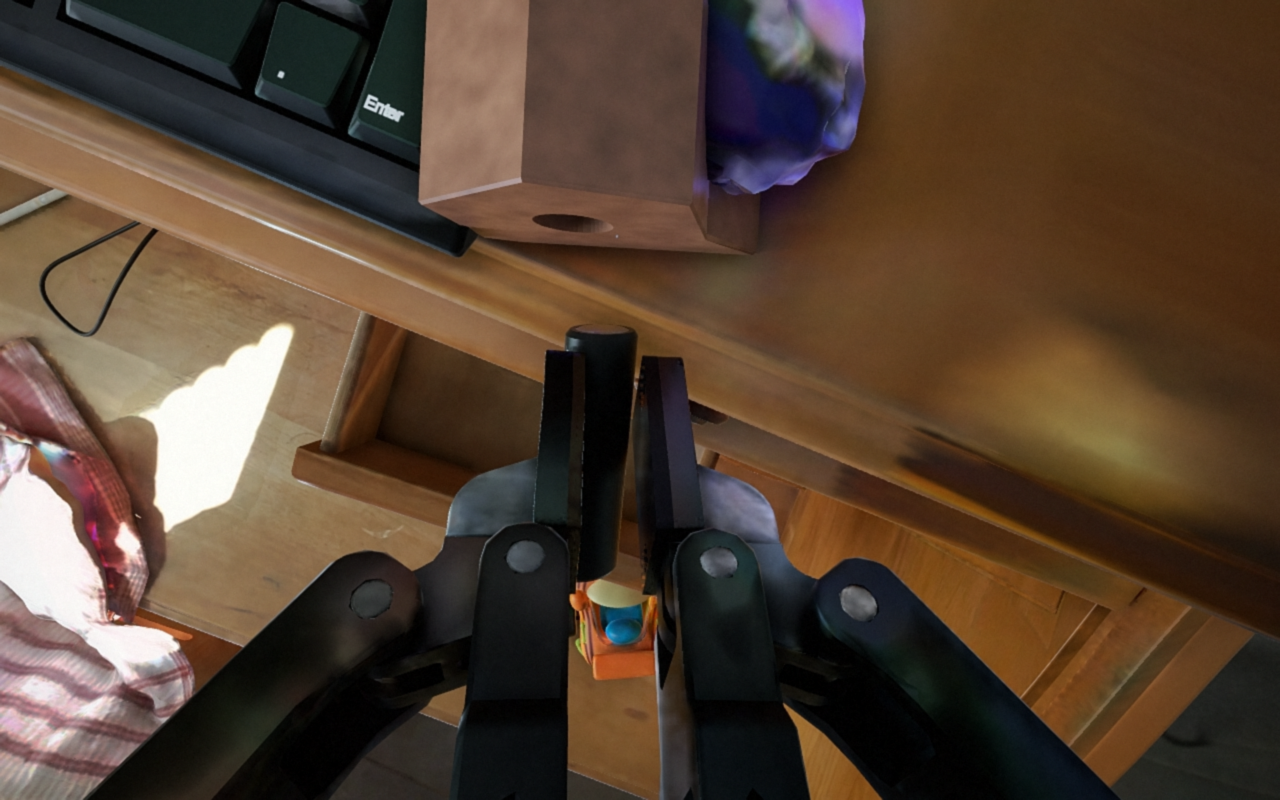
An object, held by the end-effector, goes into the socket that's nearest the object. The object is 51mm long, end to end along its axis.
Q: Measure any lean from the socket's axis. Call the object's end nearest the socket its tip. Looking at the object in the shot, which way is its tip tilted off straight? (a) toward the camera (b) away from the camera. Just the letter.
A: a

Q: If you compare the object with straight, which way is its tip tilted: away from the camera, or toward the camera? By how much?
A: Toward the camera, 13.6 degrees

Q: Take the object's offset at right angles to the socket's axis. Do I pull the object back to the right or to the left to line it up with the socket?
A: left

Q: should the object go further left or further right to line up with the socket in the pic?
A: further left

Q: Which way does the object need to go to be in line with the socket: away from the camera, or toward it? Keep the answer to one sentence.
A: It needs to go away from the camera.
